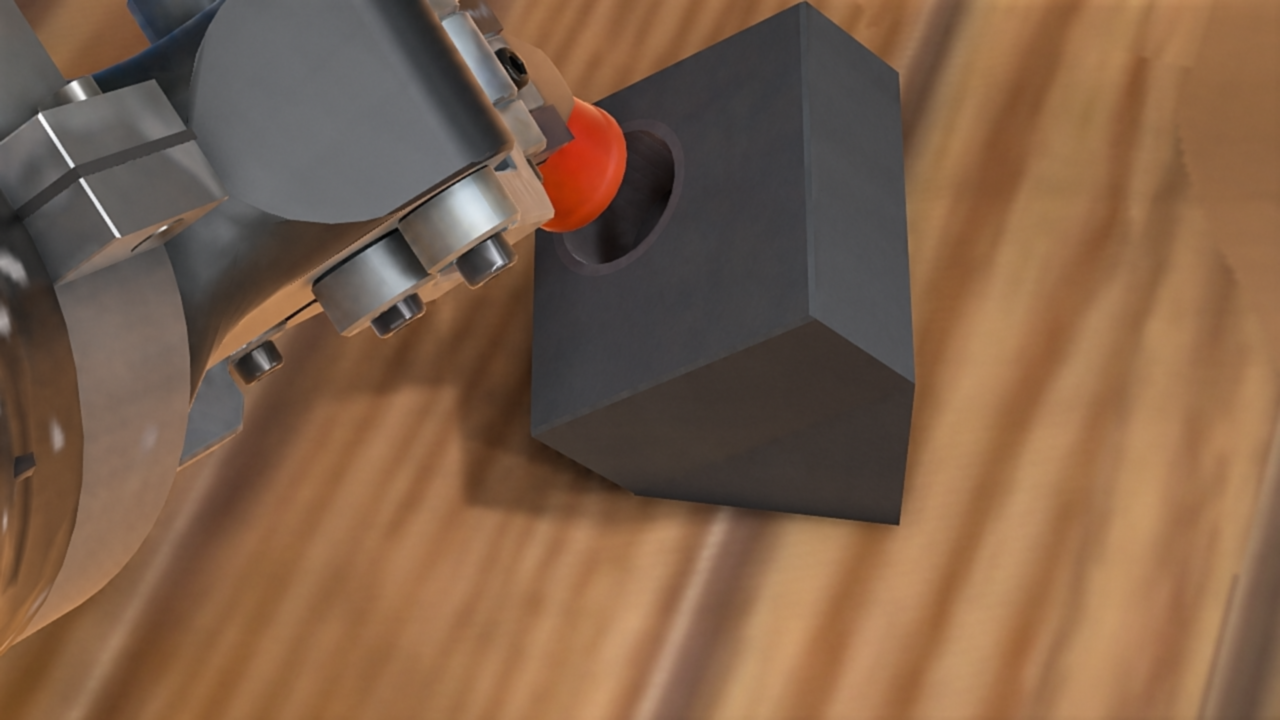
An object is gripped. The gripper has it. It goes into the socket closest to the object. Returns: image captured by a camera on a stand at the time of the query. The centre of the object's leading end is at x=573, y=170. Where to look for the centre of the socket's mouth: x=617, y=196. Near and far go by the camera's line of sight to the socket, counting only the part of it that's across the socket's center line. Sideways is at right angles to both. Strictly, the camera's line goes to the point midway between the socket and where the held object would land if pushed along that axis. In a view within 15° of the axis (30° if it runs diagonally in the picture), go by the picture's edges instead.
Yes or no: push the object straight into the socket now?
No. Tilt the object's back end 3° toward the top of the picture and 9° away from the viewer, pivoting on its leading end. Then push it straight in.
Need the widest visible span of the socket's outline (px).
147
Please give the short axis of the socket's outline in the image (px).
93
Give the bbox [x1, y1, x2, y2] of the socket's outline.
[561, 130, 674, 264]
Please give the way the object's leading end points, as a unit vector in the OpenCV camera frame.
[0.57, 0.28, 0.77]
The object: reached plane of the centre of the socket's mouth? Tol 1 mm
No
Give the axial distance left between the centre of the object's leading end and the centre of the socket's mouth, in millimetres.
9
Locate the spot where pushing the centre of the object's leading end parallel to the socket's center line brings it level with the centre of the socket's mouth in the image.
x=615, y=197
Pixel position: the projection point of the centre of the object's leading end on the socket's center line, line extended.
x=575, y=169
